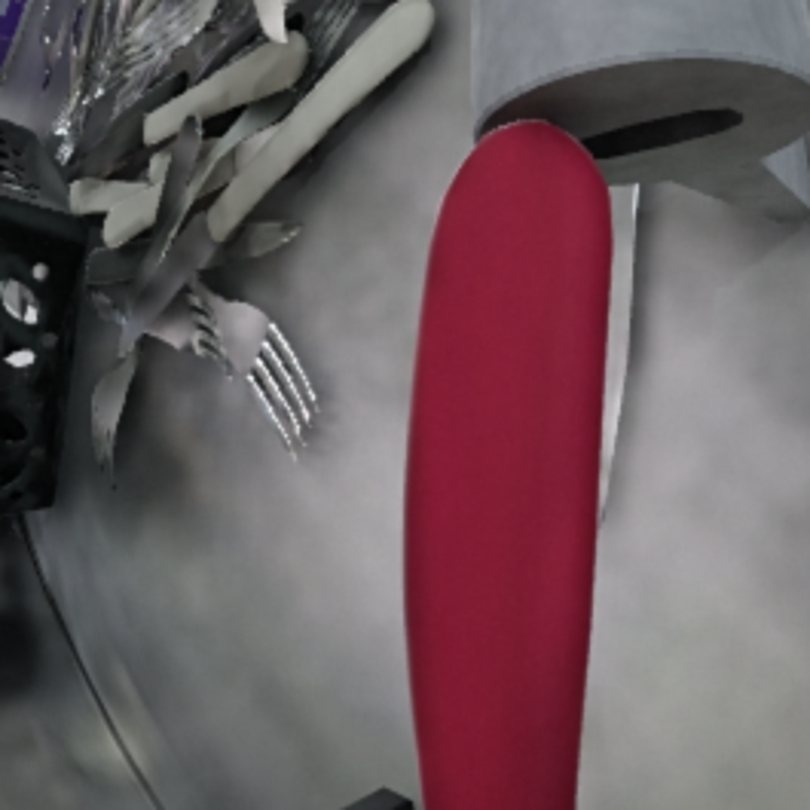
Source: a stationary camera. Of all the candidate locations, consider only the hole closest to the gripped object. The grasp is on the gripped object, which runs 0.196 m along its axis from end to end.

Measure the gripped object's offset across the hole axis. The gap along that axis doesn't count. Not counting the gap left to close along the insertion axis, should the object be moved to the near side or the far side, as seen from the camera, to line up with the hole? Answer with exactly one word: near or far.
far

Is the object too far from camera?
No

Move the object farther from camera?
Yes

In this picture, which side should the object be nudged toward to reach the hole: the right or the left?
It should be nudged toward the right.

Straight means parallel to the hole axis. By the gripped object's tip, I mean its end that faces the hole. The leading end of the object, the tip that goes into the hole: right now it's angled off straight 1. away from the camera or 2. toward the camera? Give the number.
1

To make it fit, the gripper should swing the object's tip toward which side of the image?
Left

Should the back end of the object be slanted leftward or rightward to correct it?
It should be slanted rightward.
